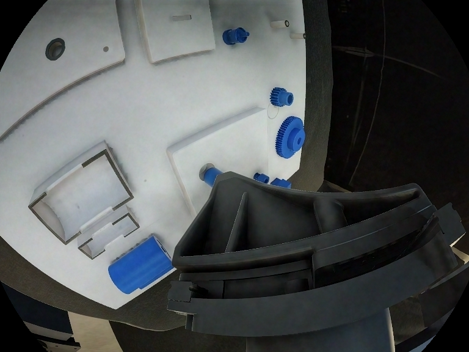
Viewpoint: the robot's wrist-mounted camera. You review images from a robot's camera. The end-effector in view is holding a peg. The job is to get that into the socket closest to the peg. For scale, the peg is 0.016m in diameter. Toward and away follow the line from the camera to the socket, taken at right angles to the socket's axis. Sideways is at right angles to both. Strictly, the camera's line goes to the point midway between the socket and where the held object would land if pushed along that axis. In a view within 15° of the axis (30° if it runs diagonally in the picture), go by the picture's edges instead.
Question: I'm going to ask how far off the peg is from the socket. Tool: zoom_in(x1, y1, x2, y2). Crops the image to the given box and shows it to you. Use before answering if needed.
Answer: zoom_in(140, 140, 240, 240)
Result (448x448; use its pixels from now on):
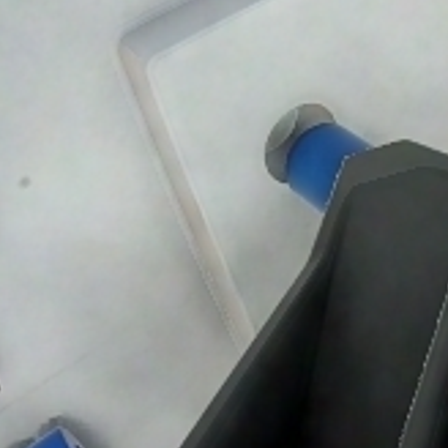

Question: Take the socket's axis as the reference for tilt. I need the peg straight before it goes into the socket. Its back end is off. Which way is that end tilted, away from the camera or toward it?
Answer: Toward the camera.

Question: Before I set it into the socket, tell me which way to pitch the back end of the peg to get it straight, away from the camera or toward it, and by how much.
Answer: Away from the camera by 11°

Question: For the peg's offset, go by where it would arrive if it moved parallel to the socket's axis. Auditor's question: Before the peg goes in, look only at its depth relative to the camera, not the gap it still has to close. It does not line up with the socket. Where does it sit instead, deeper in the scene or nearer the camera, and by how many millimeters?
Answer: Deeper in the scene, 3.3 mm

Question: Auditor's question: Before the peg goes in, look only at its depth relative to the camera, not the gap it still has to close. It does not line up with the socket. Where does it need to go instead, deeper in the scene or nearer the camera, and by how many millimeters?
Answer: Nearer the camera, 3.3 mm

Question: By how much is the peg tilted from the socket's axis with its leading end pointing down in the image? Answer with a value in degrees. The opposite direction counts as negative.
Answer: 1

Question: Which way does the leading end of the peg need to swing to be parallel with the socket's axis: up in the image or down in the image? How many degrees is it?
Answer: up, 1°

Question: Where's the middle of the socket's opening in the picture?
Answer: x=302, y=144

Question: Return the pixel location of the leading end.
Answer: x=321, y=161

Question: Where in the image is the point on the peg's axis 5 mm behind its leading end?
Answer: x=334, y=170

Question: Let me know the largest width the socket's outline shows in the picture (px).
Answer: 87 px

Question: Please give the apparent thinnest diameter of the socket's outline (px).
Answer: 63 px

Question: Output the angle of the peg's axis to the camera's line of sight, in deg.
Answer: 35°

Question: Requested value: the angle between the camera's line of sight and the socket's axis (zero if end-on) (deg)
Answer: 44°

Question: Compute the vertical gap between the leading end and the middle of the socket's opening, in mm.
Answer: 3.7 mm

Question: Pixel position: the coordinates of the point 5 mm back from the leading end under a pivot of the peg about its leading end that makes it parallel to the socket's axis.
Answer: x=337, y=173

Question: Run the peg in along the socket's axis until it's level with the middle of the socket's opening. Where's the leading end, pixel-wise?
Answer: x=310, y=153
